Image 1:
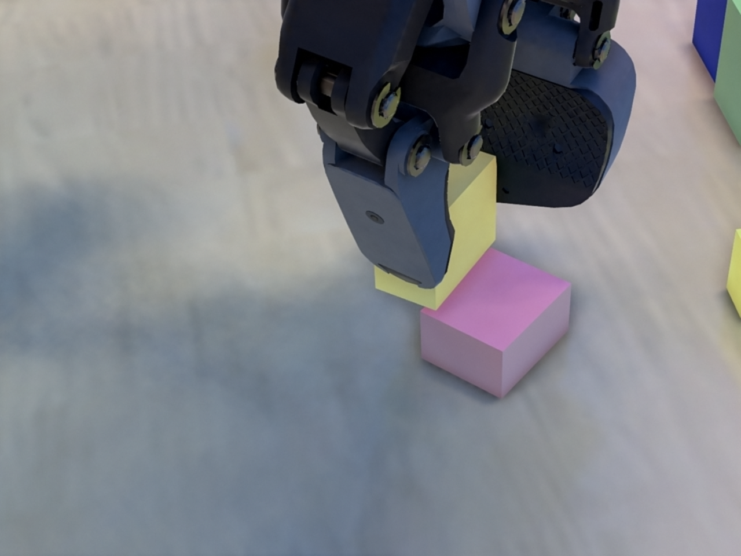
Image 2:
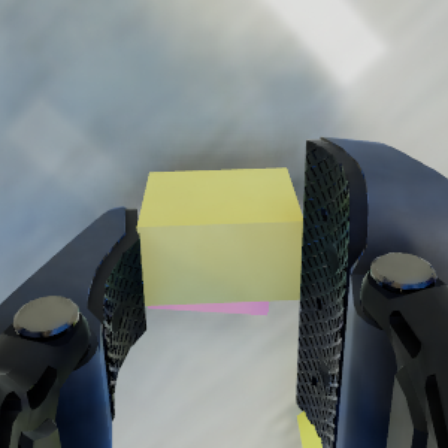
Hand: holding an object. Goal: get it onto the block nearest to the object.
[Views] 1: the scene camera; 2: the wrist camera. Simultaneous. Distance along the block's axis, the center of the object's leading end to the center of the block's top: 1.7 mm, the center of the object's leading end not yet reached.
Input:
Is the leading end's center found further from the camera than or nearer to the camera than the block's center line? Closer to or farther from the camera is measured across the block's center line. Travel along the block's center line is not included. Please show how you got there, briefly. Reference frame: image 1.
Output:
Image 1: leading end at (436, 263), block at (496, 297)
Image 2: leading end at (219, 204), block at (212, 269)
Let g be the gap along the axis, d the offset away from image 1's camera, and s the offset to the right in image 1
s ≈ -14.5 mm
In image 1 it looks 8.0 mm out along the axis: 0.75 g + 0.66 d + 0.02 s = 8.0
In image 2 it looks -14.4 mm out along the axis: 0.52 g - 0.43 d + 0.74 s = -14.4
Solving: g = 1.7 mm, d = 10.6 mm
Final answer: Further
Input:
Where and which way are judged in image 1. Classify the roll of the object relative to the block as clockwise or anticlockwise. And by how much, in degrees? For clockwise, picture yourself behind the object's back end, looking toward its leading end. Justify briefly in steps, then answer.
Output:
Across its leading end, its midline runs from (407, 253) to (466, 274)
Matched to the block, that would run from (409, 250) to (464, 276)
So it's rolled about 7° anticlockwise
Final answer: 7 degrees anticlockwise
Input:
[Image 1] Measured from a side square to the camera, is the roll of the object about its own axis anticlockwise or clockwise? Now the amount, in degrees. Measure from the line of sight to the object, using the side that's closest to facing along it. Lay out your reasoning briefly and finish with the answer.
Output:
Across its leading end, its midline runs from (407, 253) to (466, 274)
Square to the camera, that would run from (402, 264) to (470, 262)
So it's rolled about 30° clockwise
Final answer: 30 degrees clockwise
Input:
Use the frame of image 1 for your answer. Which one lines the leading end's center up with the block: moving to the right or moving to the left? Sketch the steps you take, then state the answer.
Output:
Leading end at (436, 263), block at (496, 297)
Gap along the axis ≈ 1.7 mm
Pushed straight on, it lands at (436, 268)
Its miss has a component of 59.6 px to the left
Scale that way ≈ 4.11 px/mm
Offset = 59.6 / 4.11 = 14.5 mm
Final answer: Right
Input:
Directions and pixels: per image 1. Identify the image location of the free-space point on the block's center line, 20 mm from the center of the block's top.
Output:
(497, 232)
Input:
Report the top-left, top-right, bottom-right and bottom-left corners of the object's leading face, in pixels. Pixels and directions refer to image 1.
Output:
(437, 220), (495, 239), (435, 310), (375, 288)
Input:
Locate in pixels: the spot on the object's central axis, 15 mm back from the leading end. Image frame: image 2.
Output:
(220, 236)
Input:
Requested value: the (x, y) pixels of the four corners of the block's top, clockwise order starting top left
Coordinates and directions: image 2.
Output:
(152, 220), (280, 229), (267, 315), (147, 308)
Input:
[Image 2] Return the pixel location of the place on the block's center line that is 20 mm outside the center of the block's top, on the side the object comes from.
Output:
(212, 320)
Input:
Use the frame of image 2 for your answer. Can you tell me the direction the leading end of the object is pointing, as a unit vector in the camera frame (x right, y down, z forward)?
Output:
[-0.03, -0.36, 0.93]
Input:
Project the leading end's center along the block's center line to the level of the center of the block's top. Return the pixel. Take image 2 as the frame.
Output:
(219, 201)
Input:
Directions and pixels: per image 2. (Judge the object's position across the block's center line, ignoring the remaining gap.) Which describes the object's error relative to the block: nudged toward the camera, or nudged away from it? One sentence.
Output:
It's nudged toward the camera.
